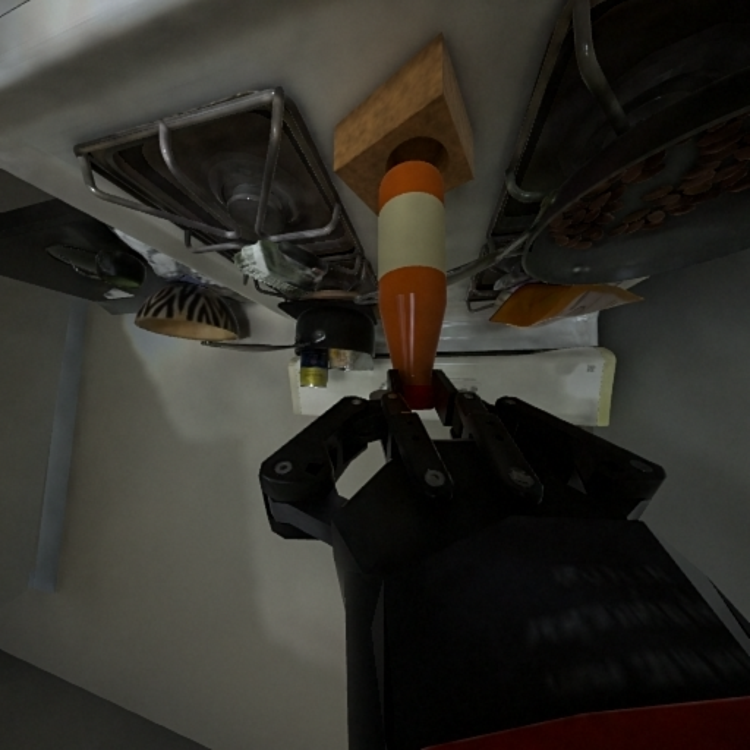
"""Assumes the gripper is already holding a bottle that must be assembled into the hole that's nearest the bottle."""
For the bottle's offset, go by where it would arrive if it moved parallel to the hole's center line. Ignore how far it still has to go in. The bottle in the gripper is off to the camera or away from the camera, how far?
To the camera, 9.3 mm.
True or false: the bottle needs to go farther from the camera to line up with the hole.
True
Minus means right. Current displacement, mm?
4.6 mm
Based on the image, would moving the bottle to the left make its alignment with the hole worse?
Yes
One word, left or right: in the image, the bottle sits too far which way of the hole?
left
